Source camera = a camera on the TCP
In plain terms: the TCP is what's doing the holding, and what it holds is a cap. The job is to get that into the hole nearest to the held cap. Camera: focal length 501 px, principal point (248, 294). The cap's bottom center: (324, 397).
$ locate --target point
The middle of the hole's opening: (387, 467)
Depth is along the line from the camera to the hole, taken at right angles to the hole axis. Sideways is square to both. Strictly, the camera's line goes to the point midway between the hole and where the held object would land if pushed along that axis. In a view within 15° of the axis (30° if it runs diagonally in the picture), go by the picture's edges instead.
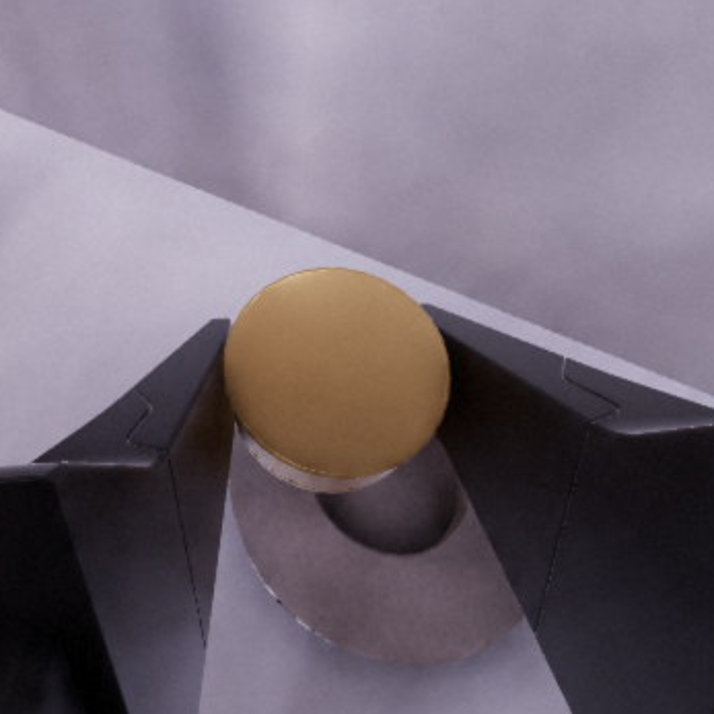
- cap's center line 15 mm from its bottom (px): (330, 375)
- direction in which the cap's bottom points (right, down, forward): [0.06, 0.45, 0.89]
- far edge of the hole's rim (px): (417, 401)

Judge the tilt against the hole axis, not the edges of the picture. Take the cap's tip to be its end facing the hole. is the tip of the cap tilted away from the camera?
yes

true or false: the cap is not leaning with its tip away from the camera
false
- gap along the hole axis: 30 mm
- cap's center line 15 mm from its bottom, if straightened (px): (331, 367)
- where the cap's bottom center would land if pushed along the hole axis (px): (313, 440)
